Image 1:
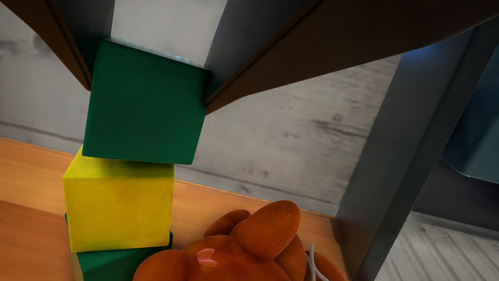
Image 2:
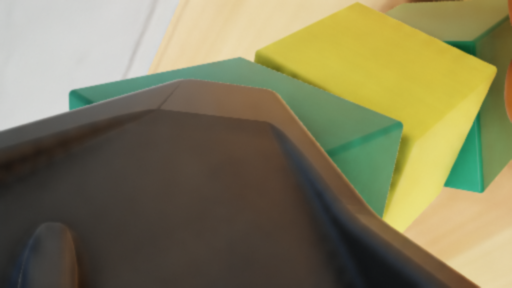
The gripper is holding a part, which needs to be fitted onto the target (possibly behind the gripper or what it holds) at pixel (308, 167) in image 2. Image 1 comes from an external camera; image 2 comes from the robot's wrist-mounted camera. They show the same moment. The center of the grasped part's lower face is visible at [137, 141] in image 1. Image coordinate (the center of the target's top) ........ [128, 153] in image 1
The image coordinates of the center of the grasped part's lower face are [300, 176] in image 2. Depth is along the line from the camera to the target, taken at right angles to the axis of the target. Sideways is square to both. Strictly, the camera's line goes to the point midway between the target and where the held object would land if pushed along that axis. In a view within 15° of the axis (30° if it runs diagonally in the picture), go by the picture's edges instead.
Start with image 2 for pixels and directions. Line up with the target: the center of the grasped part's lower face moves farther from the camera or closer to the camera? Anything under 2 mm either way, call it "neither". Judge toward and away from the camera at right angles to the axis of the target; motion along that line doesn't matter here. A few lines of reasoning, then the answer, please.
Image 2: leading end at [300, 176], target at [308, 167]
Image 1: leading end at [137, 141], target at [128, 153]
Let g be the gap along the axis, d the offset away from image 2's camera, and s the offset downward in image 2
s ≈ 0.3 mm
In image 2 it looks 1.7 mm out along the axis: 0.74 g + 0.67 d = 1.7
In image 1 it looks 2.5 mm across the axis (right is positive): -0.82 d - 0.58 s = 2.5
Solving: g = 5.2 mm, d = -3.3 mm
Answer: farther

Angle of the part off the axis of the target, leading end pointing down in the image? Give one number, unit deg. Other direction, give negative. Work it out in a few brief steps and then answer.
Leading end at [300, 176]
10 mm back along its center line: [252, 196]
If it were straight, that would be at [256, 209]
The difference has a component of 12.3 px up in the image
At about 7.34 px/mm, that's 12.3 / 7.34 = 1.7 mm
Its tail end leans asin(1.7 / 10) = 10° that way, so its leading end points down in the image
Answer: 10

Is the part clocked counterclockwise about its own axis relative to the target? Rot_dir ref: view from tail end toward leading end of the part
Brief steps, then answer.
Across its leading end, its midline runs from [288, 255] to [314, 84]
Matched to the target, that would run from [276, 245] to [329, 92]
So it's rolled about 11° counterclockwise
Answer: yes
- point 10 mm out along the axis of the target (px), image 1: [128, 125]
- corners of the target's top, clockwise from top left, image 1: [89, 132], [174, 137], [175, 178], [60, 176]
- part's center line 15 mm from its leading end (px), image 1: [146, 97]
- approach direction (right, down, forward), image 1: [-0.19, 0.89, 0.41]
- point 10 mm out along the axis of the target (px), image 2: [268, 197]
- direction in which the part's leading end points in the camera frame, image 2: [0.70, -0.24, 0.67]
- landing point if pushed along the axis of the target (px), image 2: [321, 160]
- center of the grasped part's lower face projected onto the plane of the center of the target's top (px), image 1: [136, 156]
